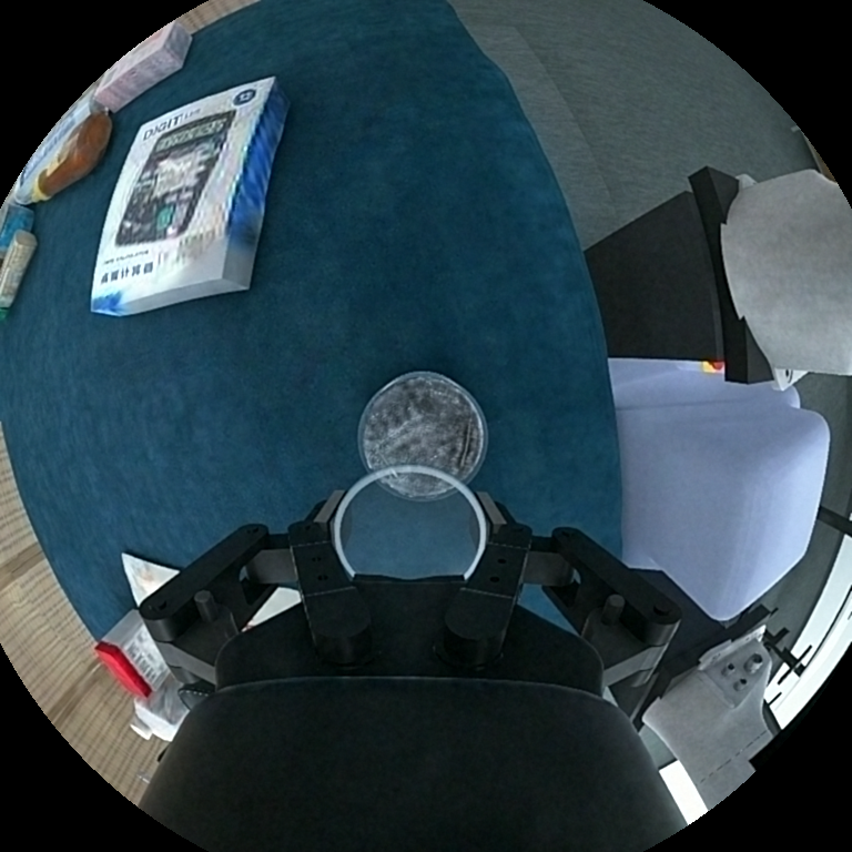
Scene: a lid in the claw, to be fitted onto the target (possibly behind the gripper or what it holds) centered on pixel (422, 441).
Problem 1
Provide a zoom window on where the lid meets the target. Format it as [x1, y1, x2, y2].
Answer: [240, 310, 610, 680]
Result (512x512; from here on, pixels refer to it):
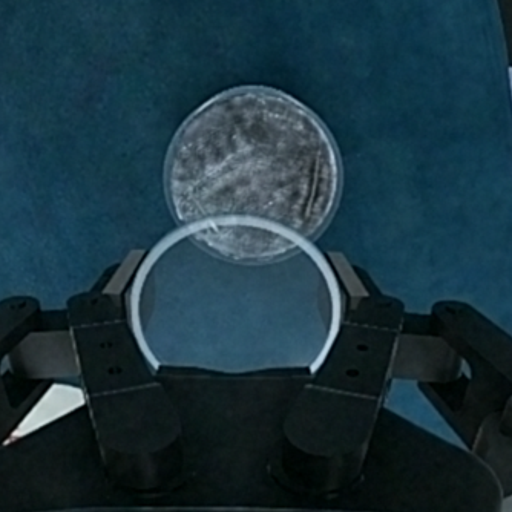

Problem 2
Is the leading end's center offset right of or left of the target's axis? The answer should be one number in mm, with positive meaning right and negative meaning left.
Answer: -4.4

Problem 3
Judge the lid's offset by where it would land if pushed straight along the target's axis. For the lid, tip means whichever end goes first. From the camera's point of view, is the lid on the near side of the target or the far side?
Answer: The far side.

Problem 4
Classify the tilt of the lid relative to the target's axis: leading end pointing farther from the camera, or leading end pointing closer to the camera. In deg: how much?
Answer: Farther, 5°

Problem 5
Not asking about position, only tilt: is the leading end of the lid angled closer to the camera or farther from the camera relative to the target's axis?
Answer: Farther

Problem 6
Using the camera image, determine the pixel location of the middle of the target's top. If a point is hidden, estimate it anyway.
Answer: (253, 181)

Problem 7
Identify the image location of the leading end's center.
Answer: (235, 308)

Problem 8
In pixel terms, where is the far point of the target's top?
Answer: (250, 266)

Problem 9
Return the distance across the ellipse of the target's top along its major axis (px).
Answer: 182 px

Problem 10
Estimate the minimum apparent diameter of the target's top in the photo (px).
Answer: 175 px

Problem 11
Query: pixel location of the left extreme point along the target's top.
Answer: (162, 179)

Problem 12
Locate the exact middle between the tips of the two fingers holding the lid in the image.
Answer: (236, 281)

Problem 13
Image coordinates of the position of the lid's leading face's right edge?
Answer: (336, 308)

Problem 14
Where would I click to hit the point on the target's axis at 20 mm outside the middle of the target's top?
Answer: (254, 199)

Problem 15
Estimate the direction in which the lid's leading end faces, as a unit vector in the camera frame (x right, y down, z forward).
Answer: [-0.03, -0.11, 0.99]

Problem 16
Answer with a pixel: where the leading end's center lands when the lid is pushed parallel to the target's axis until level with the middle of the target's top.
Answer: (237, 275)
